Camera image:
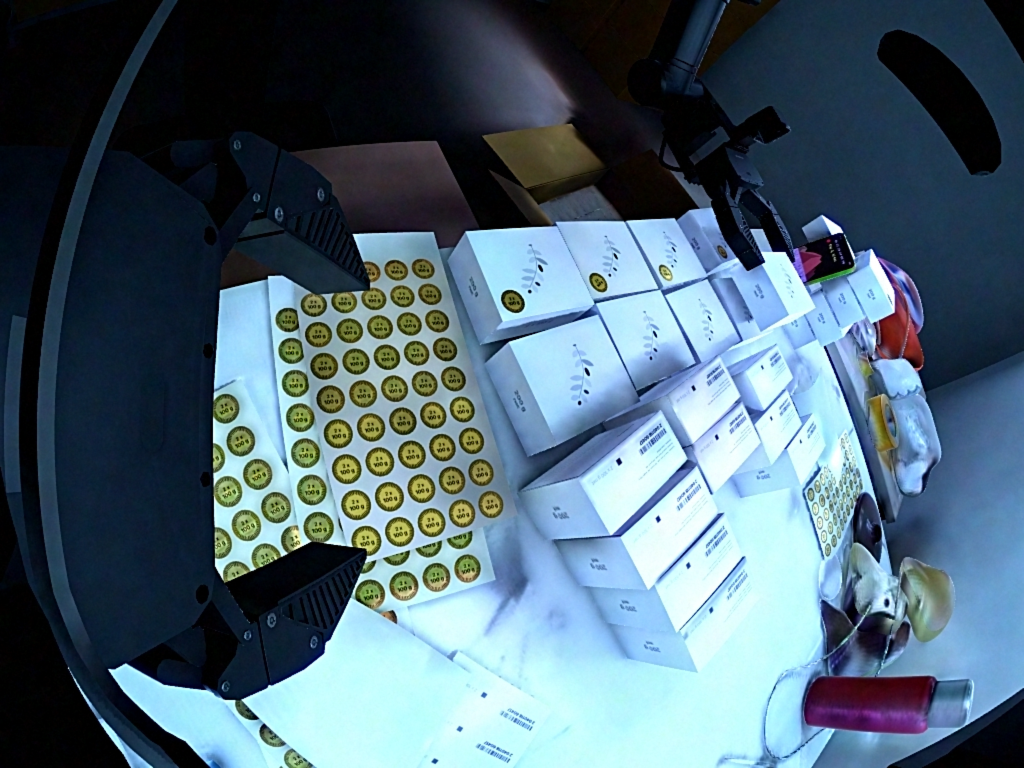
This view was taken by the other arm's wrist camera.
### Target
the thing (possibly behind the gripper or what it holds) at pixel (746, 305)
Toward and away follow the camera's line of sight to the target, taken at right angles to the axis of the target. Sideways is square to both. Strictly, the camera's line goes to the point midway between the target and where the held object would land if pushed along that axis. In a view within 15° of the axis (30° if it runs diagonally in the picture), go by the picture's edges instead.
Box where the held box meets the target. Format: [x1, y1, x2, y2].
[700, 260, 820, 380]
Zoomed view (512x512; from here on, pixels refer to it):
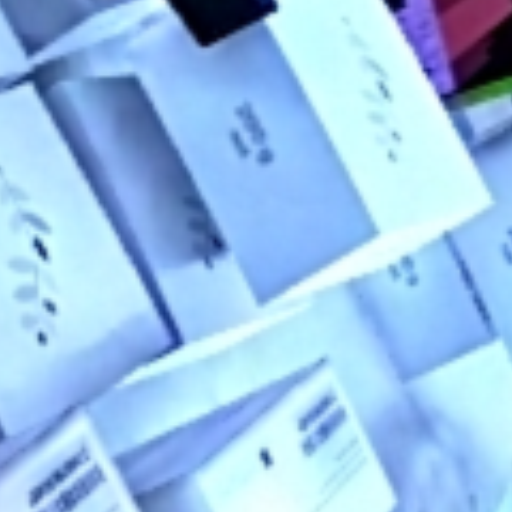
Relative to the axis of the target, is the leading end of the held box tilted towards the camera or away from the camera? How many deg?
0.4° away
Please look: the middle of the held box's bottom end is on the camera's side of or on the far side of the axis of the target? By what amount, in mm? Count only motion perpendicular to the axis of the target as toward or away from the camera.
Can't tell exactly from this view: probably between 0 mm and 14 mm to the far side. I'd look again from closer, or from another side.
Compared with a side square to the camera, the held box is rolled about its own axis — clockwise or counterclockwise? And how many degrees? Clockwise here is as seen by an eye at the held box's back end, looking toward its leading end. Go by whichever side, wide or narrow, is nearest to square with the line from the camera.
9.1° clockwise
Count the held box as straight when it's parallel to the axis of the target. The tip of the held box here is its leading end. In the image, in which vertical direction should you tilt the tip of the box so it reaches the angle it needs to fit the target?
Up
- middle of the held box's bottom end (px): [262, 162]
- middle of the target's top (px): [198, 195]
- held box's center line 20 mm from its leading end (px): [309, 131]
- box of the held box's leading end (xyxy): [121, 37, 384, 308]
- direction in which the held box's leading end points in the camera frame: [-0.42, 0.36, 0.83]
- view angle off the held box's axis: 65.7°
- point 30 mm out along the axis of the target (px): [271, 154]
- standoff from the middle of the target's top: 23 mm
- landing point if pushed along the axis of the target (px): [208, 192]
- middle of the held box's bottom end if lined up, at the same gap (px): [253, 165]
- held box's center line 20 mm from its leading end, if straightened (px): [311, 134]
